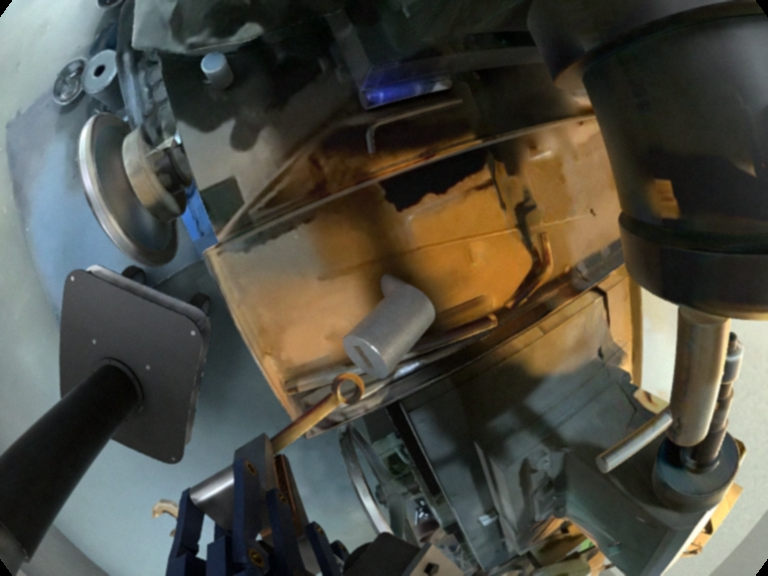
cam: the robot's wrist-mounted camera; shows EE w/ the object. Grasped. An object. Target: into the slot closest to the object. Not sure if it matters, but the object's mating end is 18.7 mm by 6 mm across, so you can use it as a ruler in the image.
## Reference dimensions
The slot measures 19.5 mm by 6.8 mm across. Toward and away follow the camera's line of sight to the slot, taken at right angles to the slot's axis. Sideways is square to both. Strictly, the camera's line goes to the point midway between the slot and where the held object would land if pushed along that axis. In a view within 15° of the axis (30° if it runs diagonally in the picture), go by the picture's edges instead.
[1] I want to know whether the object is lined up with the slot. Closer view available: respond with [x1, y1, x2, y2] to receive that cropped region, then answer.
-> [260, 320, 430, 490]
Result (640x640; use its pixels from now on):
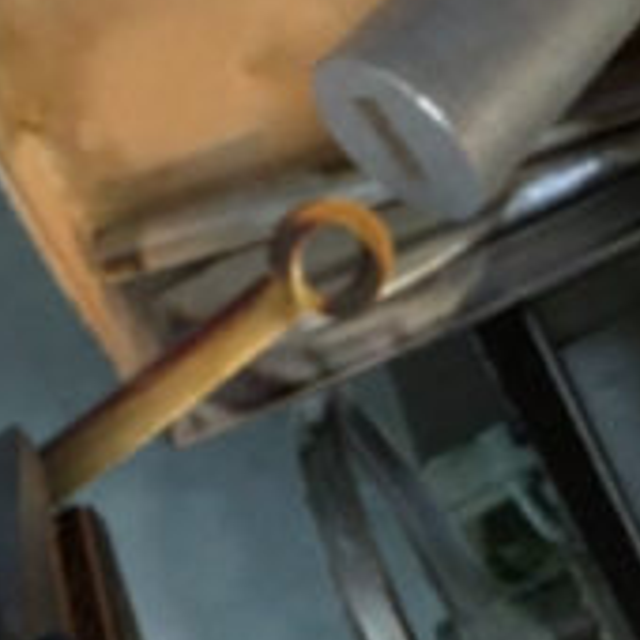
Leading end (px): (375, 221)
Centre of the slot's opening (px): (393, 142)
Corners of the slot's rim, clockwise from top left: (350, 97), (373, 98), (436, 187), (411, 184)
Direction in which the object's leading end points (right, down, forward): [0.72, -0.53, 0.44]
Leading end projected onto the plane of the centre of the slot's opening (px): (424, 167)
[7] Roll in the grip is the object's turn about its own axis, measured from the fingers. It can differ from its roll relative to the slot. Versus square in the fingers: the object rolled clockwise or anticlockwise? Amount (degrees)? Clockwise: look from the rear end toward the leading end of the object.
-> 12.4 degrees anticlockwise
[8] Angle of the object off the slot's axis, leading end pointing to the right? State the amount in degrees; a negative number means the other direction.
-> 7.5
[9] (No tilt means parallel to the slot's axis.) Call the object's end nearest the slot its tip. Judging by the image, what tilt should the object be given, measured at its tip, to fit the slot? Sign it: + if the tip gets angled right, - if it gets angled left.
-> -7.5°
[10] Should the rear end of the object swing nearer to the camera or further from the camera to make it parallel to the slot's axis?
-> Nearer
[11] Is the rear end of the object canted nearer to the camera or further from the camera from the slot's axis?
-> Further
